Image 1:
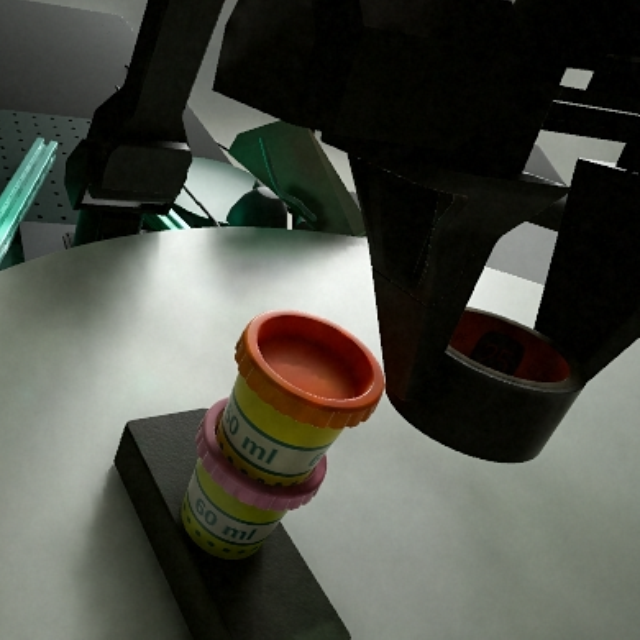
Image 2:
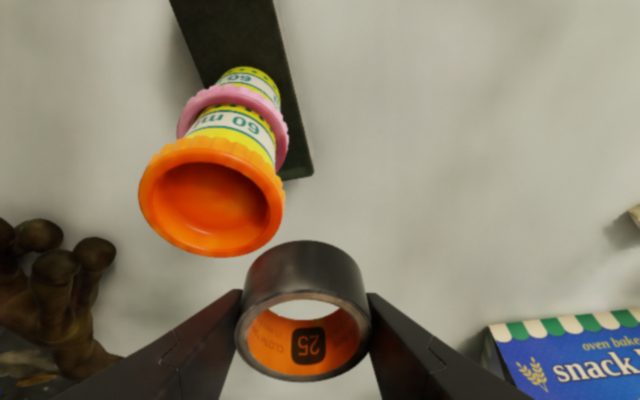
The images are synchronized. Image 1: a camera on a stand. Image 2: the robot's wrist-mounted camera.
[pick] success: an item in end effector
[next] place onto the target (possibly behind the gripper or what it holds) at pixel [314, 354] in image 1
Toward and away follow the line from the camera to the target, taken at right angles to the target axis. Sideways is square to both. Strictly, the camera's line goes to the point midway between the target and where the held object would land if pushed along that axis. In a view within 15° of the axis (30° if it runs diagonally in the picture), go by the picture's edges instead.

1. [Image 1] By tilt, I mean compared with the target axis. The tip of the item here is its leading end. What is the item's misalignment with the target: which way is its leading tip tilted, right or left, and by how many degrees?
Right, 7 degrees
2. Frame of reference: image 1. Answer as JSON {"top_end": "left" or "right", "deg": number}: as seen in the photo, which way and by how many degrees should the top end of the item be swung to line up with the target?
{"top_end": "right", "deg": 7}
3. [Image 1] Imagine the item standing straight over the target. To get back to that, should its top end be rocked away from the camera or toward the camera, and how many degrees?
Toward the camera, 6 degrees.
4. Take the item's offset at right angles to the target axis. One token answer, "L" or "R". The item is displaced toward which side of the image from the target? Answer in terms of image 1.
R
